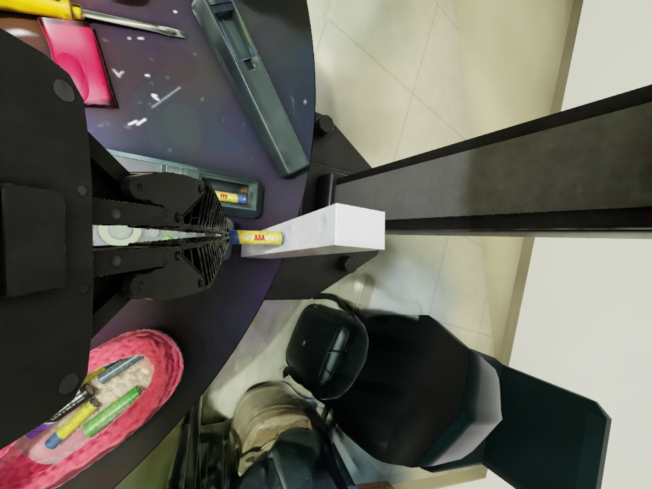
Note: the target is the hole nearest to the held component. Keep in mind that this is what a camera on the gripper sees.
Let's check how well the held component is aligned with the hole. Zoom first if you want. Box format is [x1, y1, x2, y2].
[220, 180, 320, 280]
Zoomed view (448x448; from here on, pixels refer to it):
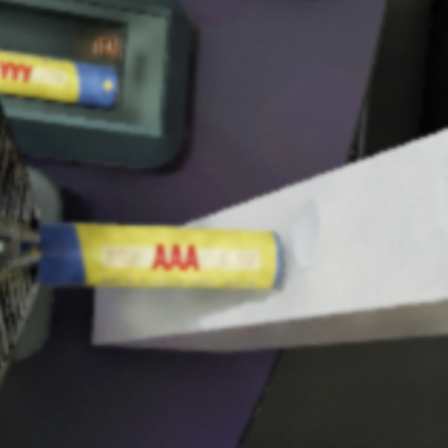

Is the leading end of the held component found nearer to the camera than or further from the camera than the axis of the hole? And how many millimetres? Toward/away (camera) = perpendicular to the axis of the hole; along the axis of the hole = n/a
7.1 mm further

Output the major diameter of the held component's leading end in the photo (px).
59

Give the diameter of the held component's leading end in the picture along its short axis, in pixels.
14

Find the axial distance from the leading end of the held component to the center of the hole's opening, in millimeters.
2.1

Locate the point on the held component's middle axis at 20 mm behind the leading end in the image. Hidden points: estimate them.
(161, 257)

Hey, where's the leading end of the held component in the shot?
(276, 260)

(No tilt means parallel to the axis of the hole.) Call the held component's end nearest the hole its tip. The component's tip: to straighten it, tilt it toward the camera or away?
Away, by 8°.

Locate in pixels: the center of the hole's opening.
(306, 233)

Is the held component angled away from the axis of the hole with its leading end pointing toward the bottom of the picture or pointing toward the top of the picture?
up

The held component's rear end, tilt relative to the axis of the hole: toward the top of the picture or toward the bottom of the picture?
down

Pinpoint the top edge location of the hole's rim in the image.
(309, 199)

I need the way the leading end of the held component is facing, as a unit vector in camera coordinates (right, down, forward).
[0.93, 0.02, 0.38]

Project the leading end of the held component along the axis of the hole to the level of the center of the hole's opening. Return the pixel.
(287, 261)
